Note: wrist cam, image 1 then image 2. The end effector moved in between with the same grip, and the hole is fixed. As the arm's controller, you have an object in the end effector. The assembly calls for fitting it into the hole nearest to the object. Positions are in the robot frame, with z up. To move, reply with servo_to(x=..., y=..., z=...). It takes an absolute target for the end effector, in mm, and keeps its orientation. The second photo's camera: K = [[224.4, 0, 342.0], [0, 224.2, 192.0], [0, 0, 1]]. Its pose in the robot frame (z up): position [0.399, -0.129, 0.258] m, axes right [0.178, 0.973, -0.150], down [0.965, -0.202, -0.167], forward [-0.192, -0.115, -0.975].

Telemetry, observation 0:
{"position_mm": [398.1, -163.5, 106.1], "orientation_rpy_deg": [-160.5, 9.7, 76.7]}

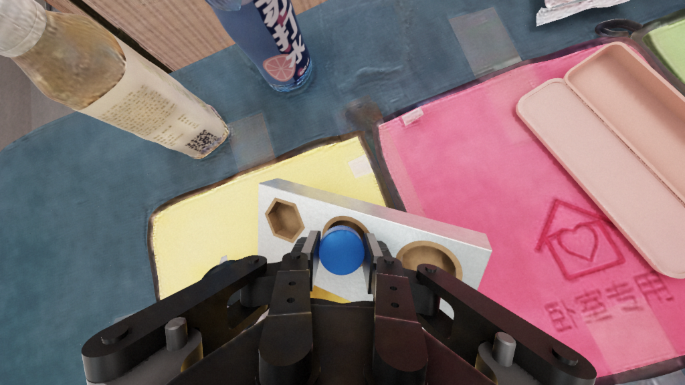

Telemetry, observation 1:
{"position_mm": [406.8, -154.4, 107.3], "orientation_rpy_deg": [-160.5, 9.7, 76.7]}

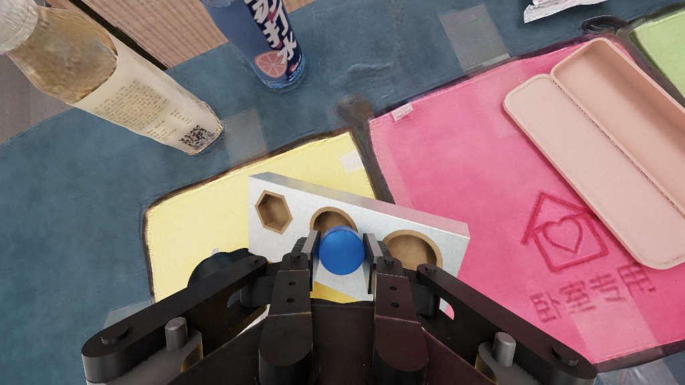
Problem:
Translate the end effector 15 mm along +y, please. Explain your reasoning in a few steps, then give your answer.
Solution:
Now at [406.8, -154.4, 107.3]
Move by [0.0, 15.0, 0.0]
x: 406.8 + 0.0 = 406.8
y: -154.4 + 15.0 = -139.4
z: 107.3 + 0.0 = 107.3
Final answer: servo_to(x=406.8, y=-139.4, z=107.3)
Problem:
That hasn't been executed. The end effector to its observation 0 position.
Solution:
servo_to(x=398.1, y=-163.5, z=106.1)
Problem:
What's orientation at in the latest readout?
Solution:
[-160.5, 9.7, 76.7]
